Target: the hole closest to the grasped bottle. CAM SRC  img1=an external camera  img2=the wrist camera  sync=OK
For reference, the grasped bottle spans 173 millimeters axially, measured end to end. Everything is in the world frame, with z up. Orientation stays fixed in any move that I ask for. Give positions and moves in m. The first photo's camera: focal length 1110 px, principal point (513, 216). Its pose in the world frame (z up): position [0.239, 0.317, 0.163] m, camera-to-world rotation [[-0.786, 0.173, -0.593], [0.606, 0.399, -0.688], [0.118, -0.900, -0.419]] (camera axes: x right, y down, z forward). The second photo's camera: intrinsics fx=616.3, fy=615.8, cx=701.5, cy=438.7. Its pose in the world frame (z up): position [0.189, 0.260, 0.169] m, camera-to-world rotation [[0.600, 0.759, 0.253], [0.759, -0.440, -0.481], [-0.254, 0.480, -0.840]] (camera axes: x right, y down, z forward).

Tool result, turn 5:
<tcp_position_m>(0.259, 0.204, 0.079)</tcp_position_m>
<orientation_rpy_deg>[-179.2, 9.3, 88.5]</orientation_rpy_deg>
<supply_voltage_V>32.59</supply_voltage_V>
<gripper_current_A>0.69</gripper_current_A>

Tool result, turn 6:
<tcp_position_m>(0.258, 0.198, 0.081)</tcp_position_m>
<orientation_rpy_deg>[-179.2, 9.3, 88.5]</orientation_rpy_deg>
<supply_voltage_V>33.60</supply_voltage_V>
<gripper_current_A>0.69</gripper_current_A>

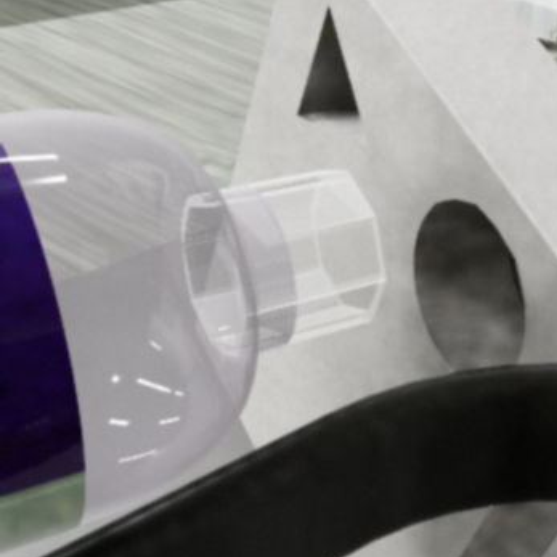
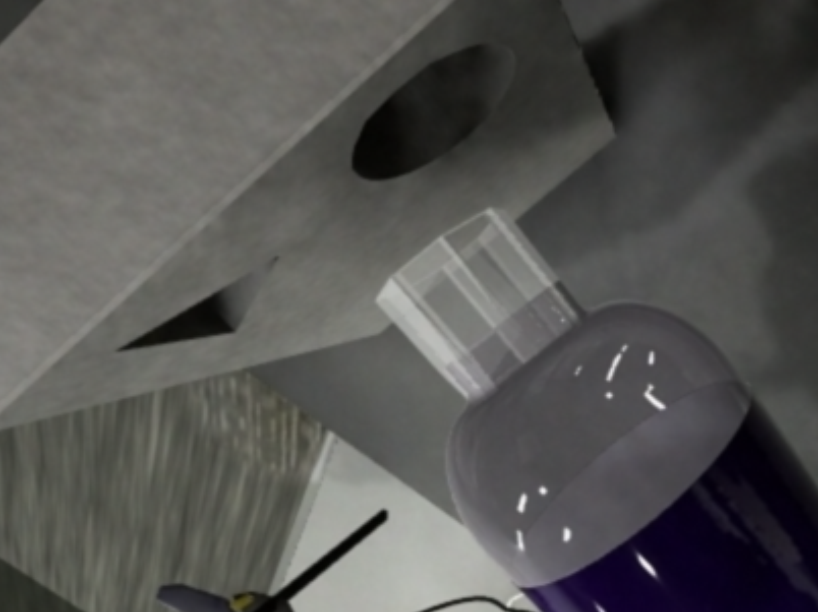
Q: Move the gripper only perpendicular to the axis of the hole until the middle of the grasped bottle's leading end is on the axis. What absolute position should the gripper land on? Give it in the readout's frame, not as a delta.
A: (0.258, 0.208, 0.076)
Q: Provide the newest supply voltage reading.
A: 33.60 V
